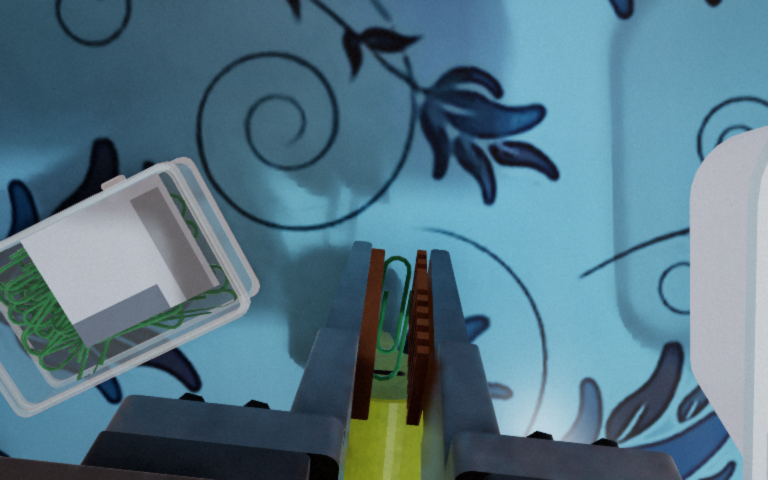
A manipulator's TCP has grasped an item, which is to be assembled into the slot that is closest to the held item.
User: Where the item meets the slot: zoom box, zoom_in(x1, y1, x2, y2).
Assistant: zoom_in(260, 200, 480, 420)
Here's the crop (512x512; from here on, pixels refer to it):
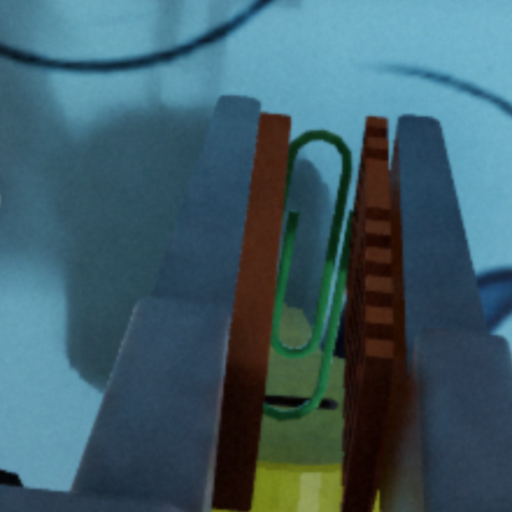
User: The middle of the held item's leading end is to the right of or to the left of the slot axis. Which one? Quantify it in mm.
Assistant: 0.7 mm left
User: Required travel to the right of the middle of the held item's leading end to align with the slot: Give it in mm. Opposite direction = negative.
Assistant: 0.7
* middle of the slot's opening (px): (286, 401)
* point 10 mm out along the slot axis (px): (295, 310)
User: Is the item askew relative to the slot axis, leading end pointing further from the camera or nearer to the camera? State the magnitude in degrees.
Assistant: 3° nearer
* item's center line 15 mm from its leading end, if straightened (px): (291, 276)
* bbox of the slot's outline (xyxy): [242, 394, 331, 408]
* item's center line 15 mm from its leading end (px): (305, 275)
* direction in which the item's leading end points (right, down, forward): [-0.17, 0.97, 0.15]
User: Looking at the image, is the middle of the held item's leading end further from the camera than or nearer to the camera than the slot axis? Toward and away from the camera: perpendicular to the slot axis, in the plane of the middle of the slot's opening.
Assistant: nearer
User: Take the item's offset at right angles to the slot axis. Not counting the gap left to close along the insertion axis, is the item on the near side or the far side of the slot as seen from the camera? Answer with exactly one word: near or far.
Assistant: near
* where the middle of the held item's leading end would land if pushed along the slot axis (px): (277, 435)
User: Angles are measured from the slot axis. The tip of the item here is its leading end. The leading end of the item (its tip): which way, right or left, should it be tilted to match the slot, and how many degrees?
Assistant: Right, 5°
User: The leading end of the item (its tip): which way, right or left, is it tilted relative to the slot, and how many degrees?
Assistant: Left, 5°
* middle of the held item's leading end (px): (278, 421)
